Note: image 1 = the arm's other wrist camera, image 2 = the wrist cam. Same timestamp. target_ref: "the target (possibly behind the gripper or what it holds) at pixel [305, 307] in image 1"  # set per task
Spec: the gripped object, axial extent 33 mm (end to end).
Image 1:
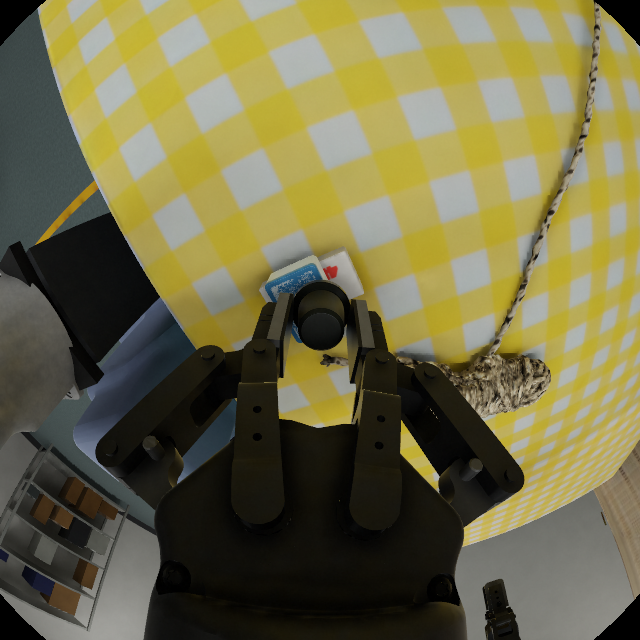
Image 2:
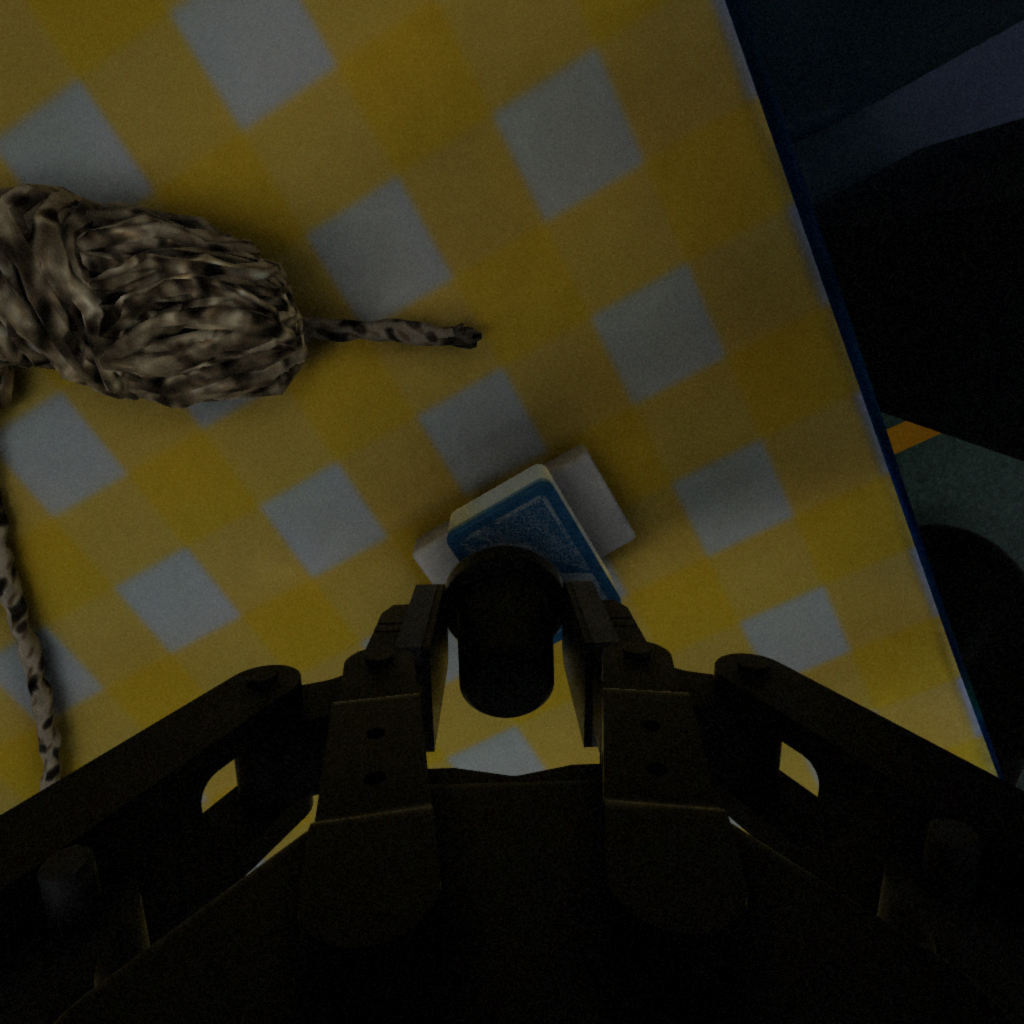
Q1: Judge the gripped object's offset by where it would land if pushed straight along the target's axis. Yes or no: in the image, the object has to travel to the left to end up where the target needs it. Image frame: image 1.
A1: Yes
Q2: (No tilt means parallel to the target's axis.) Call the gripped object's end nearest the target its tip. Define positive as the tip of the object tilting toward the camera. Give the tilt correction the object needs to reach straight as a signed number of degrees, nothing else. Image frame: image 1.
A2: 10.0
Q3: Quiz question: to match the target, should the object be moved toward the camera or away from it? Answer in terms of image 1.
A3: Away from it
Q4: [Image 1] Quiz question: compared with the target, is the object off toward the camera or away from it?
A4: Toward it
